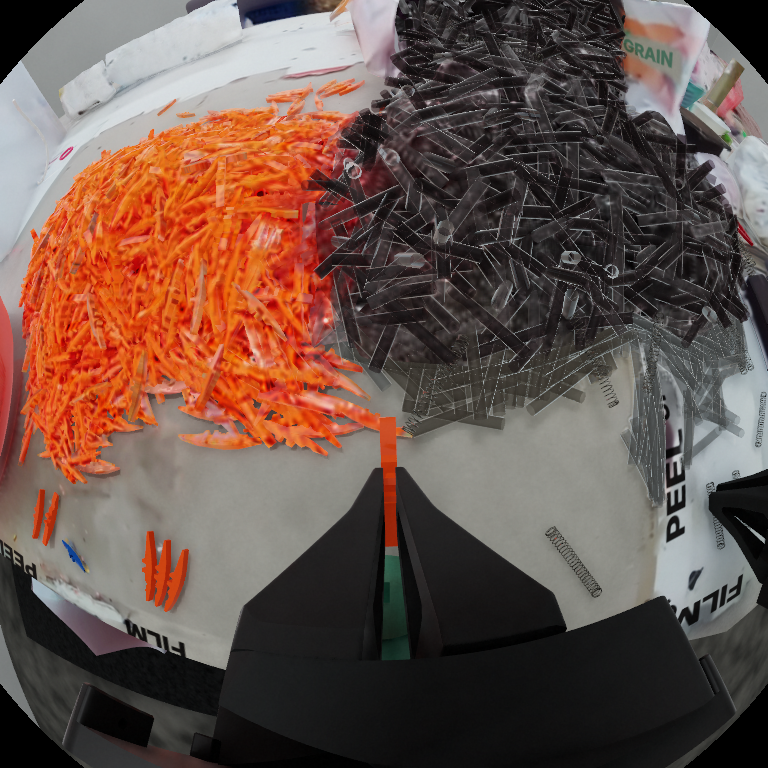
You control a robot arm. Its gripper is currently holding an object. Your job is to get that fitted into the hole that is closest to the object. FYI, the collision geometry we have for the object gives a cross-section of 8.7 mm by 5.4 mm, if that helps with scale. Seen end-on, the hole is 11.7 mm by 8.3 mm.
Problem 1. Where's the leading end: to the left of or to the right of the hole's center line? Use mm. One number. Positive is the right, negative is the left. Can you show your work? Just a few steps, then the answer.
Leading end at x=391, y=545, hole at x=378, y=592
Gap along the axis ≈ 20.9 mm
Pushed straight in, it lands at x=392, y=584
Its miss has a component of 13.8 px to the right
Scale that way ≈ 2.55 px/mm
Offset = 13.8 / 2.55 = 5.4 mm
Answer: 5.4
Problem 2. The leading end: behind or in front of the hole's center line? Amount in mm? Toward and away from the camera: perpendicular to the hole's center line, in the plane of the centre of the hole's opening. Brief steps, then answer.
Leading end at x=391, y=545, hole at x=378, y=592
Gap along the axis ≈ 20.9 mm
Pushed straight in, it lands at x=392, y=584
Its miss has a component of 7.5 px away from the viewer
Scale that way ≈ 1.72 px/mm
Offset = 7.5 / 1.72 = 4.4 mm
Answer: Behind, 4.4 mm
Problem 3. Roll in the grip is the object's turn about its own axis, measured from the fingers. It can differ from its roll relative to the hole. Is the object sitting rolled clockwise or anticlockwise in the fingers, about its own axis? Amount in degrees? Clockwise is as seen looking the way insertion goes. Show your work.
Across its leading end, its midline runs from x=383, y=545 to x=398, y=545
Square in the fingers, that would run from x=383, y=545 to x=398, y=545
So it's rolled about 0°
Answer: 0°
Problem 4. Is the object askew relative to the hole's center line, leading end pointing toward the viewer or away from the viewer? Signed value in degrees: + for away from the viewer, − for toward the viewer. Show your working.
If it were straight, the object would be seen about 51° from end-on
It's seen about 60° from end-on
Its back end leans 60 - 51 = 9° away from the viewer, so its leading end points toward the viewer
Answer: -9
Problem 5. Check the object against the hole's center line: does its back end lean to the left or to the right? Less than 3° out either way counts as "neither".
neither
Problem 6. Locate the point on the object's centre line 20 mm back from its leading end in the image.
x=389, y=496
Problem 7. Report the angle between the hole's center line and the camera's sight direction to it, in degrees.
43°
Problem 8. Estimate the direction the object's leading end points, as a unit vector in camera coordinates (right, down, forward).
[0.03, 1.00, 0.05]
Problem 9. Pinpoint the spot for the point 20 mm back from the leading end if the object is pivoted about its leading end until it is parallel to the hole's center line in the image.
x=389, y=500
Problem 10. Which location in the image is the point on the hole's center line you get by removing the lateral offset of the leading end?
x=376, y=553
